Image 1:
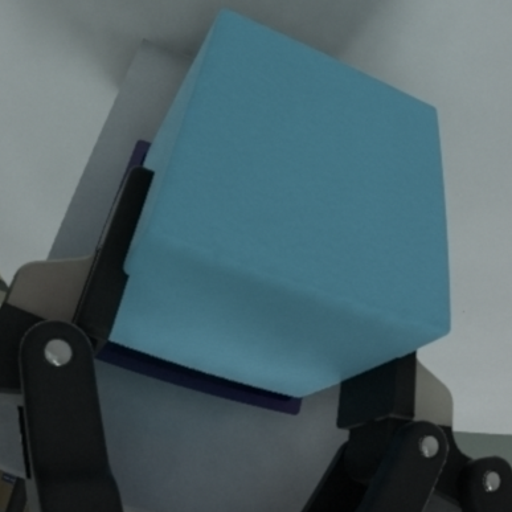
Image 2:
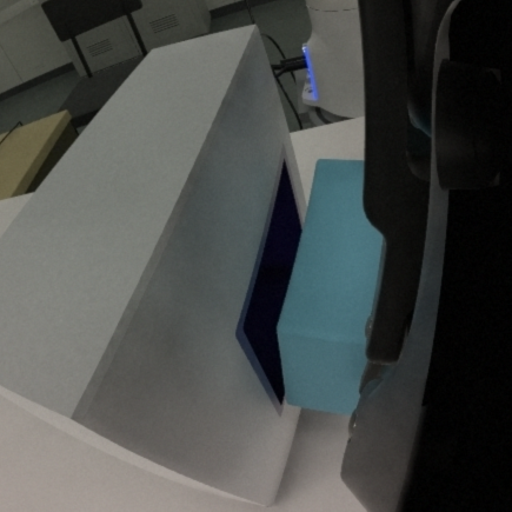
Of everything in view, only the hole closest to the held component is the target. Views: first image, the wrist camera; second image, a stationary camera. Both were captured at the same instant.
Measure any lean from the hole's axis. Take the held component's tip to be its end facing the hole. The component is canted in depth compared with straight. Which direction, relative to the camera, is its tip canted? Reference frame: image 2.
Toward the camera

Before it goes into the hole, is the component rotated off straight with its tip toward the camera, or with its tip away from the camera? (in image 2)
It's rotated with its tip toward the camera.

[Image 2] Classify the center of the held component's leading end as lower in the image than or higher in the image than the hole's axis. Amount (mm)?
0.1 mm higher

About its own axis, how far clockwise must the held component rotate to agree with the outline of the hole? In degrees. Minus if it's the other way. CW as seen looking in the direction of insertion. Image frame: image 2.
0

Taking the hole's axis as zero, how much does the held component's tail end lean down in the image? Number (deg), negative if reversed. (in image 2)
+6
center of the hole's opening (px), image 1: (213, 274)
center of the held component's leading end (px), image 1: (220, 269)
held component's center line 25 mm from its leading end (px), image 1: (257, 232)
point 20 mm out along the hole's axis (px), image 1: (235, 252)
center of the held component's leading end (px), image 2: (305, 290)
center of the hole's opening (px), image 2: (287, 290)
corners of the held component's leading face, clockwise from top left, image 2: (316, 156), (320, 269), (285, 405), (274, 330)
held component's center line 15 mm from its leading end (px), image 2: (350, 295)
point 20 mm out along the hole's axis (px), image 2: (347, 291)
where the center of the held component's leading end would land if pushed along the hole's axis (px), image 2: (287, 289)
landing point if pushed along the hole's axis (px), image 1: (213, 276)
